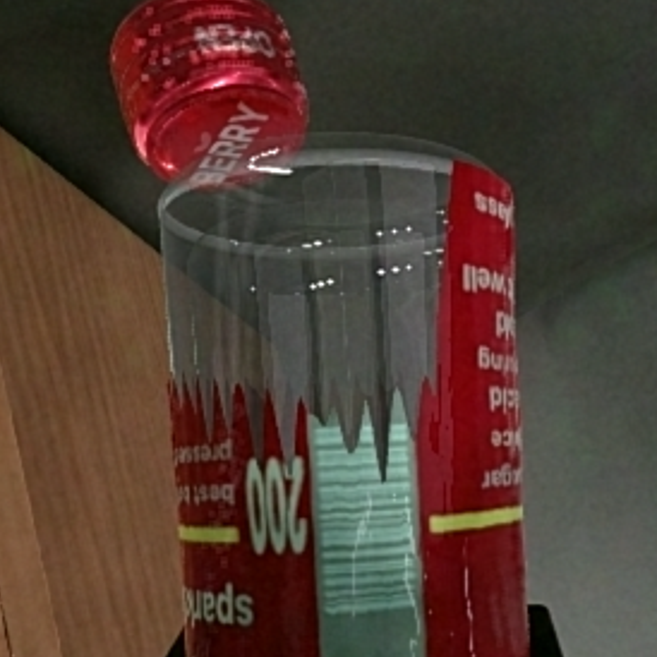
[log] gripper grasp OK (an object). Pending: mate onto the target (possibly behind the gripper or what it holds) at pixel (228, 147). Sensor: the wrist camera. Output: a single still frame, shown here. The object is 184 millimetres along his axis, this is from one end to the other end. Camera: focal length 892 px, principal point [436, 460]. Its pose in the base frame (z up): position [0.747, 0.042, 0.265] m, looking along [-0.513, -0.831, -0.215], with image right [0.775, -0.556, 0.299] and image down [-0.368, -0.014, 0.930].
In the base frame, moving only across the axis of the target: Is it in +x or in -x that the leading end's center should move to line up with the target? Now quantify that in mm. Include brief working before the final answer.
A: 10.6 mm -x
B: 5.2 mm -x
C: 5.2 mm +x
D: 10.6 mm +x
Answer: Move right ≈ -14.3 mm, along [0.81, -0.58, 0.00]
Move away from the camera ≈ -1.7 mm, along [-0.58, -0.81, 0.00]
x: -14.3 × 0.81 + -1.7 × -0.58 = -10.6 mm
Answer: A

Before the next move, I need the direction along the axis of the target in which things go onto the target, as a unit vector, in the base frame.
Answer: [0.00, 0.00, -1.00]

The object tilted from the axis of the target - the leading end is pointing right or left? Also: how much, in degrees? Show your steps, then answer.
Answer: Leading end at [336, 185]
50 mm back along its center line: [352, 505]
If it were straight, that would be at [432, 485]
The difference has a component of 81.3 px left
At about 6.7 px/mm, that's 81.3 / 6.7 = 12.1 mm
Its tail end leans asin(12.1 / 50) = 14° that way, so its leading end points right
Answer: Right, 14 deg

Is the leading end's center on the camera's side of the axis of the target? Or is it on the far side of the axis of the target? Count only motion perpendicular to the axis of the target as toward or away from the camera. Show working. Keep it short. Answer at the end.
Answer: Leading end at [336, 185], target at [228, 147]
Gap along the axis ≈ 10.1 mm
Pushed straight on, it lands at [318, 129]
Its miss has a component of 6.4 px away from the camera
Scale that way ≈ 3.85 px/mm
Offset = 6.4 / 3.85 = 1.7 mm
Answer: Far side

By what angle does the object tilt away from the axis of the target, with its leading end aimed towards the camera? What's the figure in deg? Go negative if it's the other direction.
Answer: +13

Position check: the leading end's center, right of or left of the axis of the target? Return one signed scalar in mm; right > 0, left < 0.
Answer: +14.3

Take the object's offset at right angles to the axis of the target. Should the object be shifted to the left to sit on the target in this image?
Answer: Yes

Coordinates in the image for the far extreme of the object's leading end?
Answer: [349, 227]

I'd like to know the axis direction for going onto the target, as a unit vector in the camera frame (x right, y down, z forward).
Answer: [-0.30, -0.93, 0.22]

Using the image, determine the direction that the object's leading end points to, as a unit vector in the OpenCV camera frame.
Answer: [-0.05, -1.00, 0.00]
